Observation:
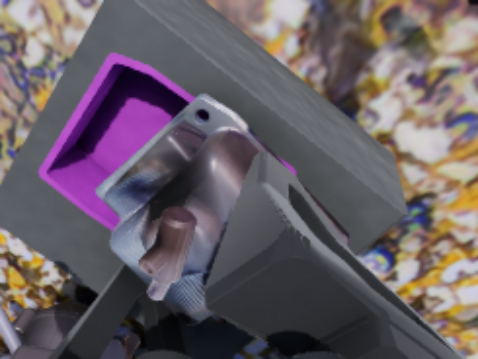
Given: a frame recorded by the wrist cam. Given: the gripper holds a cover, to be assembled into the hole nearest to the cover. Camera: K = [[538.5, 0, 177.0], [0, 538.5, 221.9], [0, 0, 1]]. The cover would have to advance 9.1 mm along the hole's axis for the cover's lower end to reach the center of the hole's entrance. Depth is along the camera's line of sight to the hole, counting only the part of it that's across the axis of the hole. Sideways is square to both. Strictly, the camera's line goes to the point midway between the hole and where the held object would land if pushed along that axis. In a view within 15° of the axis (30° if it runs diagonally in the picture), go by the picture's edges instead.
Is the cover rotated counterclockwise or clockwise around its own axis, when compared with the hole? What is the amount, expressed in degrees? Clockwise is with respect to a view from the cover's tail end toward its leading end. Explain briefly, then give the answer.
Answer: Across its leading end, its midline runs from [152, 137] to [283, 282]
Matched to the hole, that would run from [142, 149] to [295, 273]
So it's rolled about 10° clockwise
=> clockwise, 10°
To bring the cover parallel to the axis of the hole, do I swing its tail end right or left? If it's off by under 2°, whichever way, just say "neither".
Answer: right
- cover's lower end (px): [219, 212]
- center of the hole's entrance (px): [160, 176]
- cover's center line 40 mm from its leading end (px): [187, 275]
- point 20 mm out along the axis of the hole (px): [144, 203]
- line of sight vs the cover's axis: 29°
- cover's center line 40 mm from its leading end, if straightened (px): [195, 284]
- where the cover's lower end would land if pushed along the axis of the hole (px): [224, 199]
